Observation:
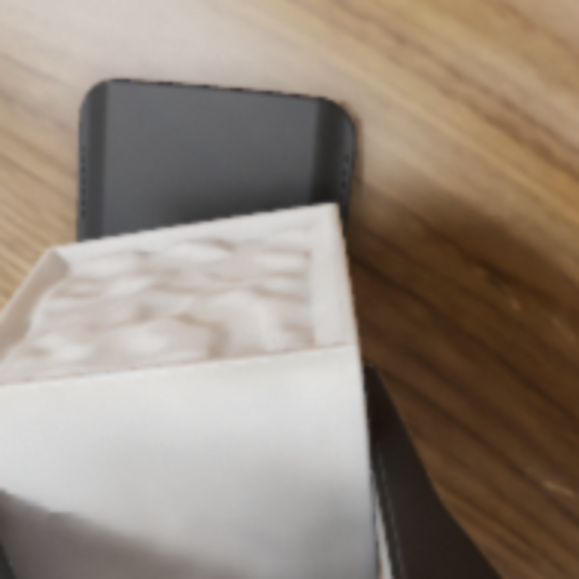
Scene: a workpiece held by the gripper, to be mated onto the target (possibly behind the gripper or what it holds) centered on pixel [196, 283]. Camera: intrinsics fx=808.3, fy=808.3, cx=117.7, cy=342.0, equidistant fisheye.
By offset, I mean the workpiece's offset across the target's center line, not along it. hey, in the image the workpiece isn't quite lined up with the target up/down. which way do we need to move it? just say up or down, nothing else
up
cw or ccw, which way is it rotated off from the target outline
ccw
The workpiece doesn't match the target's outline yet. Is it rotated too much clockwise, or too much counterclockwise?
It's rotated too much counterclockwise.
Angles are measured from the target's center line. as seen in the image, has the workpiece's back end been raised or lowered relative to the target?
it's been lowered.
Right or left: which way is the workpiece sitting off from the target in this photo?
right
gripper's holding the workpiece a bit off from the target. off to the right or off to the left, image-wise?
to the right
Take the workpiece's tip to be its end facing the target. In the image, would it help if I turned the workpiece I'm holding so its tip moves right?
Yes
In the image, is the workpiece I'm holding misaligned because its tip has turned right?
No
